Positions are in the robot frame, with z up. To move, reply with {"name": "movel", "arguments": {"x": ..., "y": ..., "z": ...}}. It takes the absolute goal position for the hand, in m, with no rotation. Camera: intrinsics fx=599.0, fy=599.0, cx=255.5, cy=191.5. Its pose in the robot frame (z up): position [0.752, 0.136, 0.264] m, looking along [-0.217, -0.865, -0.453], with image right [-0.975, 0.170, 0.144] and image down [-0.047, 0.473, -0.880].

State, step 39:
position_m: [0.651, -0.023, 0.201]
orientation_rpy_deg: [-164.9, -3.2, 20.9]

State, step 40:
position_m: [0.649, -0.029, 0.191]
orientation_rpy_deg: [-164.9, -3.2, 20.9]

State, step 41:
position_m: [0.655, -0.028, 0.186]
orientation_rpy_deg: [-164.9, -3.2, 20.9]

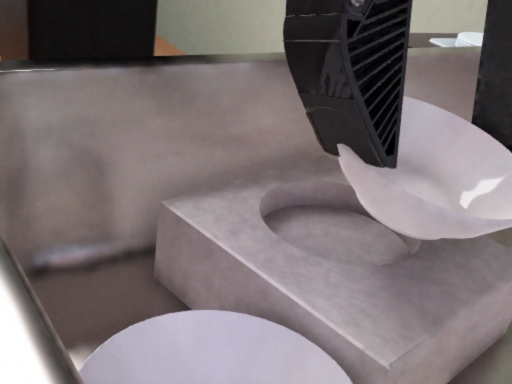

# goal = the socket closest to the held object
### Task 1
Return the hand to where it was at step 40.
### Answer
{"name": "movel", "arguments": {"x": 0.649, "y": -0.029, "z": 0.191}}

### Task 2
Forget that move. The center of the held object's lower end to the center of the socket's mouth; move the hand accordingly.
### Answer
{"name": "movel", "arguments": {"x": 0.675, "y": -0.032, "z": 0.177}}
